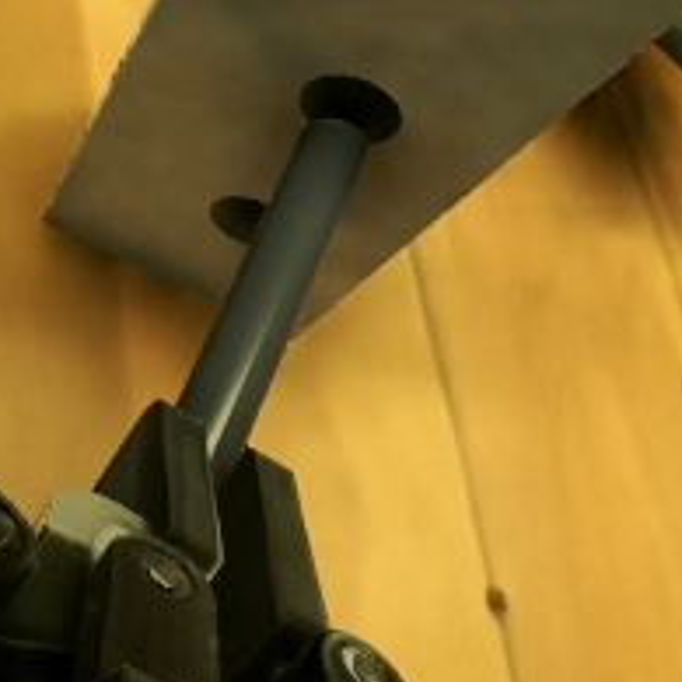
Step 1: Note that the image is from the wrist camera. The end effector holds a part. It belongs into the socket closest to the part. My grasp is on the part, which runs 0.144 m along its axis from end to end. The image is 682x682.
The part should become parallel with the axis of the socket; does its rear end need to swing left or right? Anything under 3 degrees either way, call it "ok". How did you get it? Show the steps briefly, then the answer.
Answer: Leading end at (340, 133)
50 mm back along its center line: (223, 402)
If it were straight, that would be at (251, 405)
The difference has a component of 28.2 px left
At about 7.1 px/mm, that's 28.2 / 7.1 = 4.0 mm
Its rear end leans asin(4.0 / 50) = 5° that way, so its leading end points right
Answer: Right
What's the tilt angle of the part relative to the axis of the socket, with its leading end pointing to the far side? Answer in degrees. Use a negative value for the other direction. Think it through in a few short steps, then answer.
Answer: If it were straight, the part would be seen about 53° from end-on
It's seen about 56° from end-on
Its rear end leans 56 - 53 = 3° to the far side, so its leading end points to the near side
Answer: -3
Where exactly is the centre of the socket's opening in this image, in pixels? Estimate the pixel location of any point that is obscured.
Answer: (350, 110)
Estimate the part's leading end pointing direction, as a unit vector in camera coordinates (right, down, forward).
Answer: [0.34, -0.80, 0.49]
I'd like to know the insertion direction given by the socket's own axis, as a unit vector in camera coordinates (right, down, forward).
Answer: [0.26, -0.80, 0.54]
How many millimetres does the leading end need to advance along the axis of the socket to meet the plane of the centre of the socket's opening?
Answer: 2.5 mm
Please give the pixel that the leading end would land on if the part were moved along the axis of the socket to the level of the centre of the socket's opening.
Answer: (343, 121)
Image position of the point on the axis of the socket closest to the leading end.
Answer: (346, 122)
